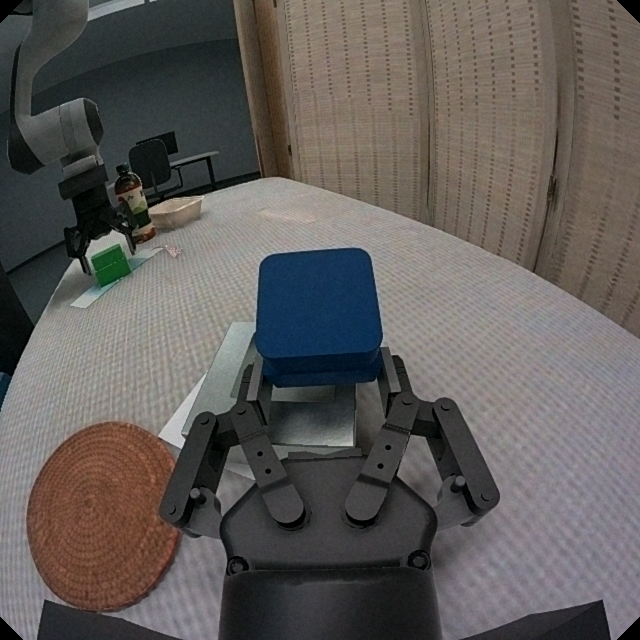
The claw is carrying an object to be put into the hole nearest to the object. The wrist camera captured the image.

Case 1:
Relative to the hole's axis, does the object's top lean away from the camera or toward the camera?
toward
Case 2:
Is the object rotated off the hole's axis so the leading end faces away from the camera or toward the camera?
away
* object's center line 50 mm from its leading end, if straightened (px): (314,270)
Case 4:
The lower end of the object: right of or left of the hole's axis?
right
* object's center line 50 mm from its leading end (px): (317,301)
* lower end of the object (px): (322,337)
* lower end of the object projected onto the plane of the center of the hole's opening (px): (324,357)
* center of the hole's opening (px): (287,362)
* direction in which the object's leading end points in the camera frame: [0.06, 0.42, 0.91]
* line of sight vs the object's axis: 22°
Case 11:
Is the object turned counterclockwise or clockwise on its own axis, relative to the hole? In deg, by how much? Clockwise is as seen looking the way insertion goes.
counterclockwise, 6°
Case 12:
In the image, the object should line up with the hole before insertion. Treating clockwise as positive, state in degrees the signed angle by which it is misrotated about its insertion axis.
-6°
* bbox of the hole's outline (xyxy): [228, 330, 339, 402]
